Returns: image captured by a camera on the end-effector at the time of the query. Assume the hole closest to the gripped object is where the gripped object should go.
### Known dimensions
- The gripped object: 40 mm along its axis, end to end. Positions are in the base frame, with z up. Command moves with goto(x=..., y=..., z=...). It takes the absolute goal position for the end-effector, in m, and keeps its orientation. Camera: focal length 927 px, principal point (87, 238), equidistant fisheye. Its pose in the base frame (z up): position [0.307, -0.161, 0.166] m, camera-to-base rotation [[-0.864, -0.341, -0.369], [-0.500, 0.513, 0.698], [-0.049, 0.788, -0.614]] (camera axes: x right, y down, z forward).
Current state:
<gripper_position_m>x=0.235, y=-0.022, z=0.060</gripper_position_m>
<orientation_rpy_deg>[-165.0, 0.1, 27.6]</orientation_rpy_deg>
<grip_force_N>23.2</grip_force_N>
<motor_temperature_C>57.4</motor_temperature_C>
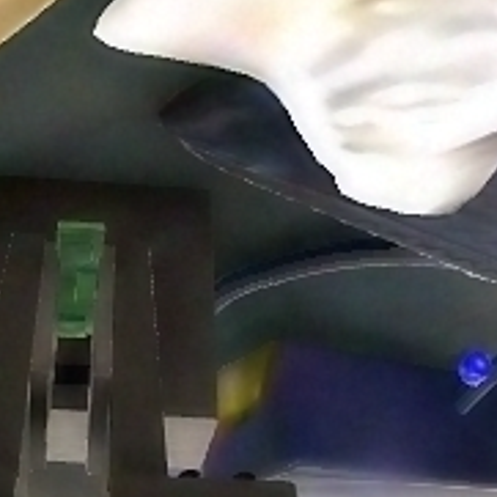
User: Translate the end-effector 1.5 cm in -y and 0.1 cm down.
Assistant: goto(x=0.235, y=-0.037, z=0.059)
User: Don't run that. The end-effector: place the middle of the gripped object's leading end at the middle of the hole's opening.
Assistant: goto(x=0.228, y=-0.008, z=0.062)
